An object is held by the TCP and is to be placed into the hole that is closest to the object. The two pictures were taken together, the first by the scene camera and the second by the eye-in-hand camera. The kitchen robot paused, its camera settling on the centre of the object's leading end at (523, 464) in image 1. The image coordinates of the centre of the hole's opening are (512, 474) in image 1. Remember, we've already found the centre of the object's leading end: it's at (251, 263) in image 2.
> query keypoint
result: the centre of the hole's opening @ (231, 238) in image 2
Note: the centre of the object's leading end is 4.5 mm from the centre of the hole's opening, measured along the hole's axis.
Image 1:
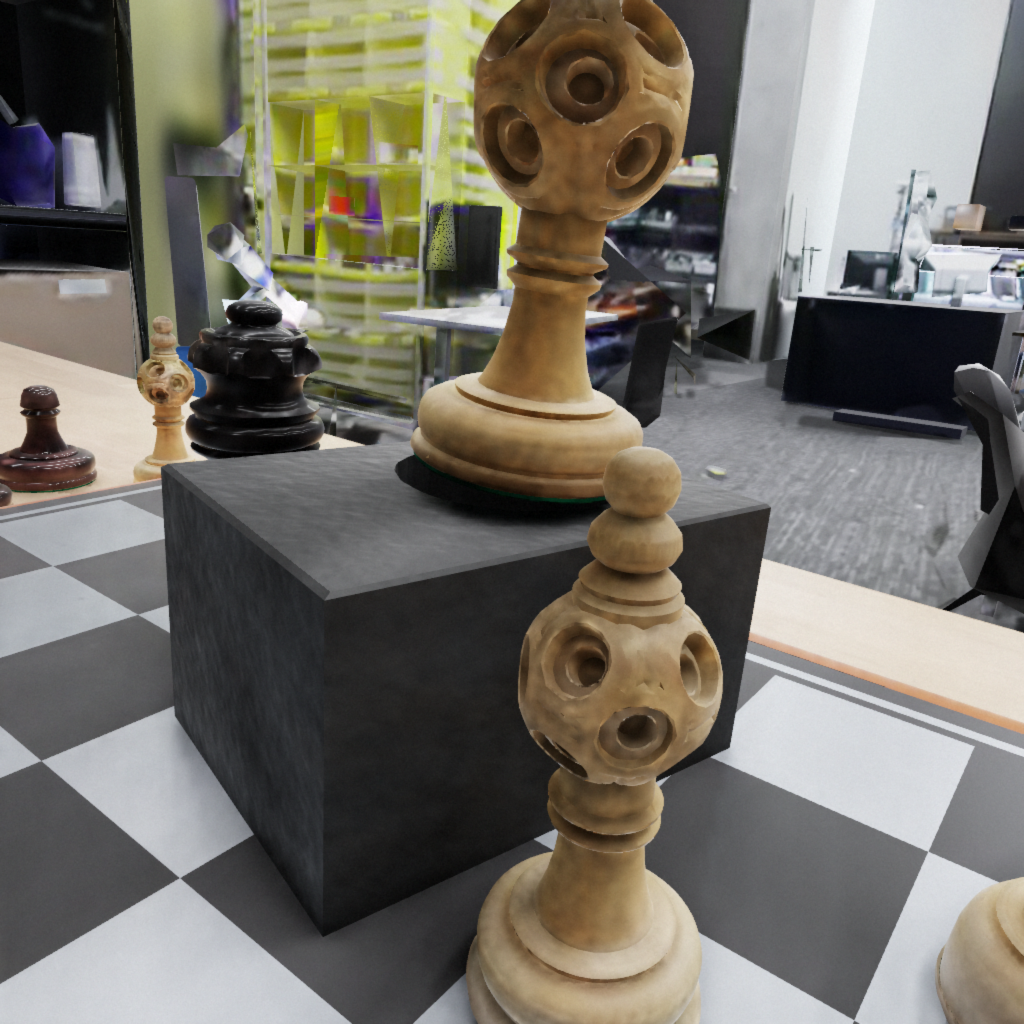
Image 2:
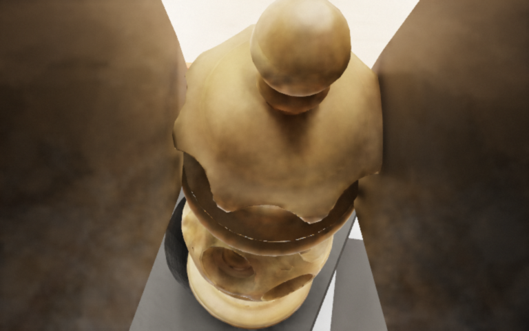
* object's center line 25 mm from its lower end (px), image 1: (548, 308)
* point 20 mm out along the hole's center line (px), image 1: (521, 359)
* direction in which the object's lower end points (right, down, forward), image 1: [-0.15, 0.93, 0.33]
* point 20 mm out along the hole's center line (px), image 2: (224, 224)
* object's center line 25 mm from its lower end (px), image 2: (252, 246)
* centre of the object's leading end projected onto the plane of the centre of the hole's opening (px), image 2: (252, 266)
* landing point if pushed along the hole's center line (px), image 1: (521, 491)
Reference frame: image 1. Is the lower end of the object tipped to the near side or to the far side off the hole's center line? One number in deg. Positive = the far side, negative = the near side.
+2
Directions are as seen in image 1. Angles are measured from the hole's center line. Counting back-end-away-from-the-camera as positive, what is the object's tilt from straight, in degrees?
-2 degrees
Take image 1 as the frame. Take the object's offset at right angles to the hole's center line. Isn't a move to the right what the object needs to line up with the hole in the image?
No
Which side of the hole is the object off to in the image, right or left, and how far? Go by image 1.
Right, 2 mm
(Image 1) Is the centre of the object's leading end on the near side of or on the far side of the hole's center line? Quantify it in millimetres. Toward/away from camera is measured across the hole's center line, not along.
10 mm to the near side
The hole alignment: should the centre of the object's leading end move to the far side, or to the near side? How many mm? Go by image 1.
10 mm to the far side
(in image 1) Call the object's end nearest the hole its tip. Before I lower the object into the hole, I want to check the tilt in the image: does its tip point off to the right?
No
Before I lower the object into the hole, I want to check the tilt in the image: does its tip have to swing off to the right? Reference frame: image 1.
Yes
